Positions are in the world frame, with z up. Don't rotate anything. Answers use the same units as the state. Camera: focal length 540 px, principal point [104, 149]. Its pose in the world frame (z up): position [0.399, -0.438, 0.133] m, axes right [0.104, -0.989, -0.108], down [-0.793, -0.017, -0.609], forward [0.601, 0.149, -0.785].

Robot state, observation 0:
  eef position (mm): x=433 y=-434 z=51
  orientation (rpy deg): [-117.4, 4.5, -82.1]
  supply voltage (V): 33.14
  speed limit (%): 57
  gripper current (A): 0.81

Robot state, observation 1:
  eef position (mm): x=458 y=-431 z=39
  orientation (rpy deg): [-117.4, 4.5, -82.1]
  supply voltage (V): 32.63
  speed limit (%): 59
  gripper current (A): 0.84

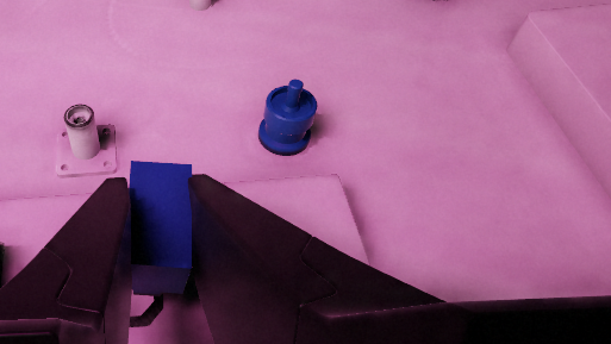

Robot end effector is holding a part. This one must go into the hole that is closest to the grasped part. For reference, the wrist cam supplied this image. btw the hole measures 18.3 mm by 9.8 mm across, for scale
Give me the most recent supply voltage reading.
32.63 V
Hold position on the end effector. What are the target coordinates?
x=458 y=-431 z=39
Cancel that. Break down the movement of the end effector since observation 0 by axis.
x=25 y=3 z=-12
